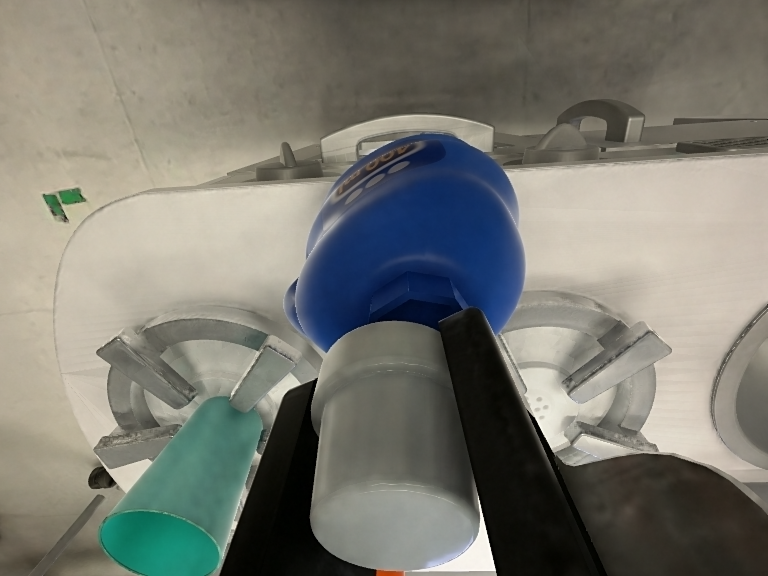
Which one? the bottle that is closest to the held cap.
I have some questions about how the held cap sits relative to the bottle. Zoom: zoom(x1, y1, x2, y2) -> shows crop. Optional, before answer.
zoom(210, 176, 610, 576)
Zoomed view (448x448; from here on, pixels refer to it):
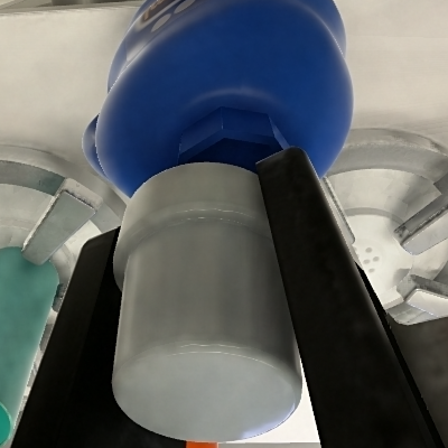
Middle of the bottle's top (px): (235, 186)
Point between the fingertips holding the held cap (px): (216, 236)
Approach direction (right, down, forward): [0.03, -0.43, 0.90]
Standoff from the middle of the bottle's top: 4 mm
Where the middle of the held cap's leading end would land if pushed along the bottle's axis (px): (207, 212)

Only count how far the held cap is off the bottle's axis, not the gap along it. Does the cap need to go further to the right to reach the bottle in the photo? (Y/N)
Y

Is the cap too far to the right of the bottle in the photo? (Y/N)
N

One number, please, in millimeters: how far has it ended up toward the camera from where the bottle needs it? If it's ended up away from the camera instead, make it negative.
-5 mm

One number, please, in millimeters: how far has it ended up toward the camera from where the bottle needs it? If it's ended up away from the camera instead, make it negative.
-5 mm

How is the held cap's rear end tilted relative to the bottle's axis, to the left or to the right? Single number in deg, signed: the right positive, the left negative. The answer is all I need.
-0.9

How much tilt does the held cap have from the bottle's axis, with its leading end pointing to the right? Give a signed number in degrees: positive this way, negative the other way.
+0.9

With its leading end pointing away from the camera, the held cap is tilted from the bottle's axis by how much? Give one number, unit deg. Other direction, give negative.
-5.6

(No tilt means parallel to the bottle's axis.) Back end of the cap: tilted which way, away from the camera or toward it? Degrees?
Away from the camera, 5.6°

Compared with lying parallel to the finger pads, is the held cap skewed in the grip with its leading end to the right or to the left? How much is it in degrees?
Right, 2.1°
